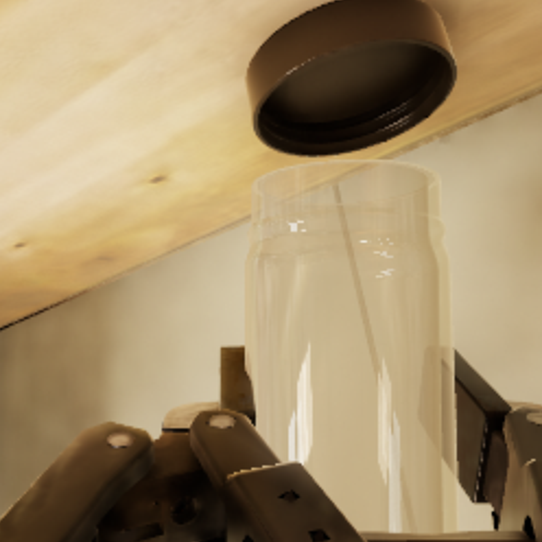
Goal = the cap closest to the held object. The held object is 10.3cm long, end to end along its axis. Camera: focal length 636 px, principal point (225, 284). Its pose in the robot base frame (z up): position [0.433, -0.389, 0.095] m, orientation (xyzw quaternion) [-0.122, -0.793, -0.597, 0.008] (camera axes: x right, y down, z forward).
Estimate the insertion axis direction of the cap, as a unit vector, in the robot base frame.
[0.00, 0.00, -1.00]
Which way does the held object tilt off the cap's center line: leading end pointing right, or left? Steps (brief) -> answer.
Leading end at (343, 185)
50 mm back along its center line: (346, 394)
If it were straight, that would be at (391, 390)
The difference has a component of 46.2 px left
At about 4.47 px/mm, that's 46.2 / 4.47 = 10.3 mm
Its rear end leans asin(10.3 / 50) = 12° that way, so its leading end points right
Final answer: right
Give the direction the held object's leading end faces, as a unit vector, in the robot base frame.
[-0.19, -0.17, -0.97]
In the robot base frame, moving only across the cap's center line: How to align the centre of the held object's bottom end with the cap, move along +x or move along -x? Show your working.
Move right ≈ 6.6 mm, along [-0.99, -0.11, 0.00]
Move to the far side ≈ 0.2 mm, along [-0.11, 0.99, 0.00]
x: 6.6 × -0.99 + 0.2 × -0.11 = -6.6 mm
Final answer: -x
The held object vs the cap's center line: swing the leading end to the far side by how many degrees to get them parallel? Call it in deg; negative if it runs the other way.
9
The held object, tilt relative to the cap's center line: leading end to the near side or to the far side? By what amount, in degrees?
near side, 9°
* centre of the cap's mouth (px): (352, 106)
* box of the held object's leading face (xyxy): [251, 158, 440, 205]
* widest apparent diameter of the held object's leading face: 190 px
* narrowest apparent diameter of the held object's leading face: 46 px
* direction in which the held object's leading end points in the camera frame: [0.00, -1.00, 0.09]
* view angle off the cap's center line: 61°
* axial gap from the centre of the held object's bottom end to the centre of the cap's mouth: 19.8 mm
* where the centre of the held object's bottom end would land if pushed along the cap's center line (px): (326, 114)
